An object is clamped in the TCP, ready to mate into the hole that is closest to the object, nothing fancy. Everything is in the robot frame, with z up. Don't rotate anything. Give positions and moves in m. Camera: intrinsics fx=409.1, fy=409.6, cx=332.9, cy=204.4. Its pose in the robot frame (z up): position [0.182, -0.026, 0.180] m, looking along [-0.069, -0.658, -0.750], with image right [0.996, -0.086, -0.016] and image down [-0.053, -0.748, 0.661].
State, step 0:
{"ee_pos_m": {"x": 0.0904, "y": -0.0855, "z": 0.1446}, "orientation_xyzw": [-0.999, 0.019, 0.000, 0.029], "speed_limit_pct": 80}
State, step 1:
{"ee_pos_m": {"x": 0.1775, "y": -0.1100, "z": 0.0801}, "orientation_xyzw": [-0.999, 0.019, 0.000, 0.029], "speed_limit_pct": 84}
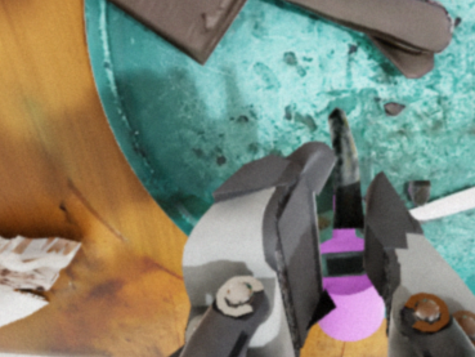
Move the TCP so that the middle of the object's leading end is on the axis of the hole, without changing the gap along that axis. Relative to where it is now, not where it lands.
{"x": -0.0031, "y": 0.0000, "z": -0.0077}

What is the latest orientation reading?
[-0.999, 0.019, 0.000, 0.029]
